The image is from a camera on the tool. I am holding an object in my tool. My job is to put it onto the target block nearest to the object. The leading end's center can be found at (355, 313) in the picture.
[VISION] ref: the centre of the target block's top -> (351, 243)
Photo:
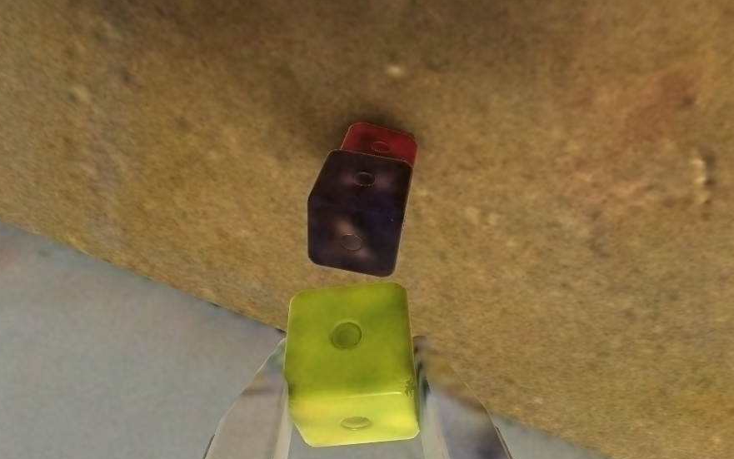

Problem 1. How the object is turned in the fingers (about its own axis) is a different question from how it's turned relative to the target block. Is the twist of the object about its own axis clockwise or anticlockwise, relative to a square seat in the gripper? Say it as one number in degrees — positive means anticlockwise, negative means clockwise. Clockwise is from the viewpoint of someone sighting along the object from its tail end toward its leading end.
8.8
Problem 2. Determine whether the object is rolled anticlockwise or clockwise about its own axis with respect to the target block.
anticlockwise
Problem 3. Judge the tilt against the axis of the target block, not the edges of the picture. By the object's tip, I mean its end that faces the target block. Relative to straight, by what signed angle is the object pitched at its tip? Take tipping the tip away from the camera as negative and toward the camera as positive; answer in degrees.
+2.1°
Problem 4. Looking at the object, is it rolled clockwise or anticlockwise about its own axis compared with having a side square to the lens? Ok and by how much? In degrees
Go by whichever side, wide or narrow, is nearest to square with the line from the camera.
anticlockwise, 7.6°
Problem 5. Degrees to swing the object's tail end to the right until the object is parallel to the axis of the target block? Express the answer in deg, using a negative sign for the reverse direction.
-13.3
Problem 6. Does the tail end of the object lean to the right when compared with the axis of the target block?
yes
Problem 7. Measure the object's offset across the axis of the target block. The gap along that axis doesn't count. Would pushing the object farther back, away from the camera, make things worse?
No
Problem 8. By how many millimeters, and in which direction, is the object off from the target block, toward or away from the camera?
1.9 mm toward the camera
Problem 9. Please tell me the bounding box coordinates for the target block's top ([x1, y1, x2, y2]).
[306, 200, 401, 281]
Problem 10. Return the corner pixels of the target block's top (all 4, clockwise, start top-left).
(306, 200), (401, 218), (391, 281), (307, 265)
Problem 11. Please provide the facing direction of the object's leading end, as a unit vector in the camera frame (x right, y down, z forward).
[-0.05, -0.72, 0.70]
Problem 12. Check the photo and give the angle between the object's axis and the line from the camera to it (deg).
57.5°
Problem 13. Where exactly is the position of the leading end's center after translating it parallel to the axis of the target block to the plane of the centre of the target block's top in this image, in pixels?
(373, 246)
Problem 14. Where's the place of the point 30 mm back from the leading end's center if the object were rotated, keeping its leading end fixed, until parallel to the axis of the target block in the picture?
(332, 398)
